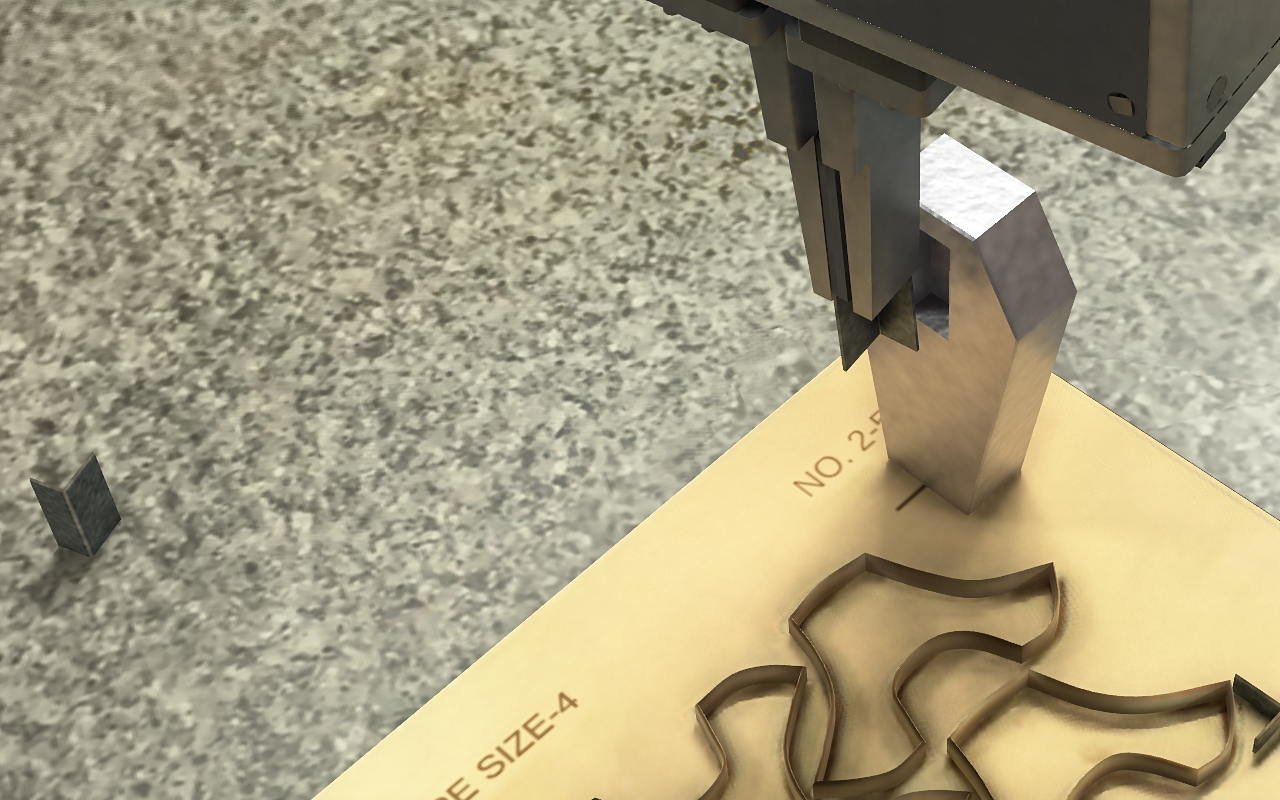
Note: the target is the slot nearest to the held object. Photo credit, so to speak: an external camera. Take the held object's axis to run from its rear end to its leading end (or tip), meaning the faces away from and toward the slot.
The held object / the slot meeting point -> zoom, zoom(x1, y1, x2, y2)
zoom(730, 110, 1030, 410)
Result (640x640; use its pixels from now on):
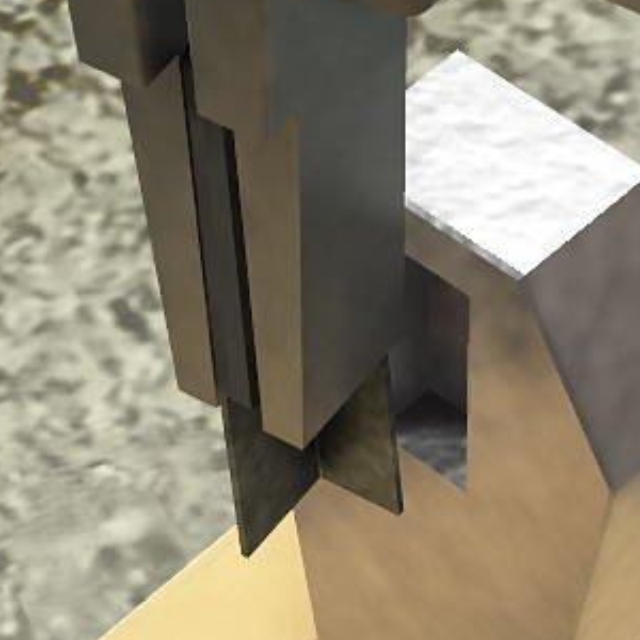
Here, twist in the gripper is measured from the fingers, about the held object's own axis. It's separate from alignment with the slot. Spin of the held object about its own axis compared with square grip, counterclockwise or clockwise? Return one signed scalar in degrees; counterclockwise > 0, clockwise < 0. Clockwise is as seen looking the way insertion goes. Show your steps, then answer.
Across its leading end, its midline runs from (307, 378) to (394, 420)
Square in the fingers, that would run from (307, 377) to (394, 421)
So it's rolled about 1° counterclockwise
Final answer: 1
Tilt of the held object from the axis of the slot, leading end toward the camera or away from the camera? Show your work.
If it were straight, the held object would be seen about 61° from end-on
It's seen about 60° from end-on
Its rear end leans 61 - 60 = 1° toward the camera, so its leading end points away from the camera
Final answer: Away
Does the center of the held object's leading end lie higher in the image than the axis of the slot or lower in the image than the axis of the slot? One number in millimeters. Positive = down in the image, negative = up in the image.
-1.6
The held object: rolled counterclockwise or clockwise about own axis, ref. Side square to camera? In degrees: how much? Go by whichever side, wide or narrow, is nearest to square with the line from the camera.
29 degrees counterclockwise
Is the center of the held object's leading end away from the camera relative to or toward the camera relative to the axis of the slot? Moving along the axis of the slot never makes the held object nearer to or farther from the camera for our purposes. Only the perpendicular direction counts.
Toward
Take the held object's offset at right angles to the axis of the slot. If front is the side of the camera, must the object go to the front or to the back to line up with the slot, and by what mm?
To the back, 6.7 mm.
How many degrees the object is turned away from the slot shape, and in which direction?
2° counterclockwise
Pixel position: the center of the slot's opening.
(421, 365)
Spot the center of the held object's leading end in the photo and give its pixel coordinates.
(350, 399)
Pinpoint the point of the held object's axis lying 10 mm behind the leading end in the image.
(284, 473)
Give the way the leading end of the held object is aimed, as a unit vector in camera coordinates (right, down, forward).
[0.62, -0.66, 0.42]
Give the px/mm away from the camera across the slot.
5.5
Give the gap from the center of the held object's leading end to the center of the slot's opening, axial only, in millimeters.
11.5
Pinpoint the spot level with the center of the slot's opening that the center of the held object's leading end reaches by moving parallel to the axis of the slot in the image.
(439, 327)
